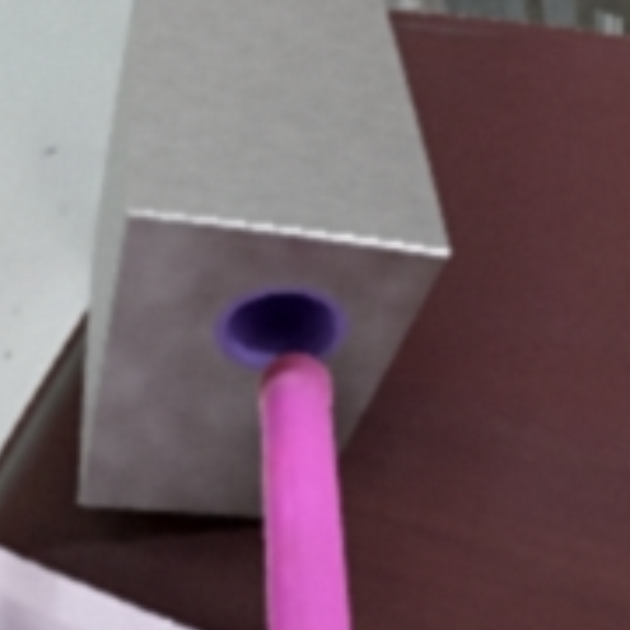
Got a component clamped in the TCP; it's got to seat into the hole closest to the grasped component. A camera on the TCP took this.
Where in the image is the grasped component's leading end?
[293, 372]

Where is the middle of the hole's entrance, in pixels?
[281, 331]

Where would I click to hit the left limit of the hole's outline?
[224, 336]

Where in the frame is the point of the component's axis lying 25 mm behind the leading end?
[305, 566]

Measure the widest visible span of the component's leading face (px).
72 px

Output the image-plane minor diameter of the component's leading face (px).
50 px

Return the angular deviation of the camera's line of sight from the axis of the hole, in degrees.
51°

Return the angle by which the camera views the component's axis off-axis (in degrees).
45°

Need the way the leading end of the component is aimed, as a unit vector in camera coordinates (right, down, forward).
[-0.03, -0.77, 0.64]

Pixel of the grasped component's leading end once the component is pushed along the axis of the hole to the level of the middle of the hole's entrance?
[286, 302]

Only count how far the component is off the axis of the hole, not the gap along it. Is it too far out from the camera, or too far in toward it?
Too far in toward the camera, 5 mm.

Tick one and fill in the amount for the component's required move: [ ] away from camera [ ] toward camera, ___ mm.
Away from camera, 5 mm

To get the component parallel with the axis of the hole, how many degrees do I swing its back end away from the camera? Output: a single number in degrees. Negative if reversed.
+8

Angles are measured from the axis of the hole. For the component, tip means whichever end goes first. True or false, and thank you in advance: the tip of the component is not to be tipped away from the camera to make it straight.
True

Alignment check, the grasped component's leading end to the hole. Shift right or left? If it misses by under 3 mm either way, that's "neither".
neither

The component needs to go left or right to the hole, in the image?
Left

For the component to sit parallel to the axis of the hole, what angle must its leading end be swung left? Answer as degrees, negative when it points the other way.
+1
